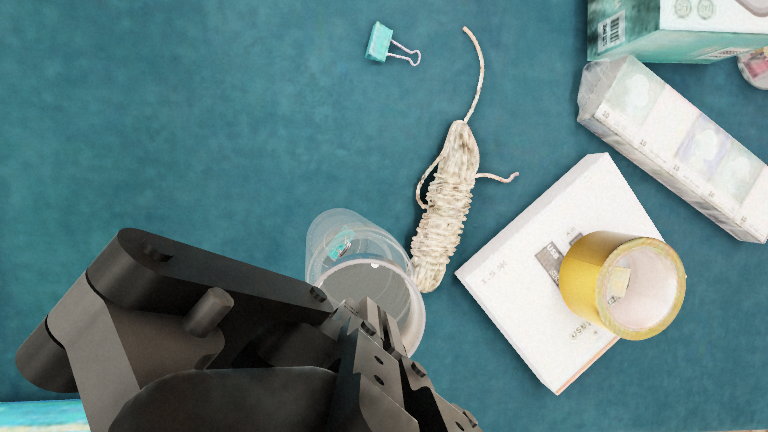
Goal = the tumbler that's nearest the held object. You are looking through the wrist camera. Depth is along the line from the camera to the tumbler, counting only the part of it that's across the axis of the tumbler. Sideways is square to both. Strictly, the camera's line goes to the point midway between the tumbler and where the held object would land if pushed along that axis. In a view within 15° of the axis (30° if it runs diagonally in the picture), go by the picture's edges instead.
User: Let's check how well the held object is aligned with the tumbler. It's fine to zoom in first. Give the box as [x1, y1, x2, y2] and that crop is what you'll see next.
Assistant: [260, 190, 440, 370]
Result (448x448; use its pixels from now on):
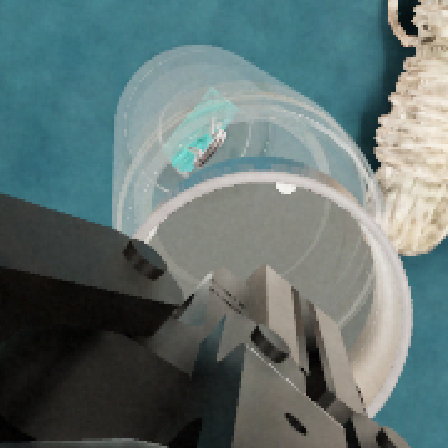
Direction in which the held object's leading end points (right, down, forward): [-0.06, -0.09, 0.99]

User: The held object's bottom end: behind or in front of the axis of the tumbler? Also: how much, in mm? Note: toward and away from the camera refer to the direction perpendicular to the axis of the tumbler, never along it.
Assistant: In front, 5.0 mm

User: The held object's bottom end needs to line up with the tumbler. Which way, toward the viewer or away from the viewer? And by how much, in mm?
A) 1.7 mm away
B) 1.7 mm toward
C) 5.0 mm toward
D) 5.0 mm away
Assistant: D
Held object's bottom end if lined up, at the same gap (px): (289, 294)
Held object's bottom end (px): (259, 281)
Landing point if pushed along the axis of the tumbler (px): (233, 226)
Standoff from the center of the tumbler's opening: 42.2 mm
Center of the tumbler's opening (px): (258, 237)

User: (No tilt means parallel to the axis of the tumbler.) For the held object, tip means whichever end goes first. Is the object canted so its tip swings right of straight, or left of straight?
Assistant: Right

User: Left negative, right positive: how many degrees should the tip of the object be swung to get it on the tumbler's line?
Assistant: -7°
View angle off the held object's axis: 18 deg
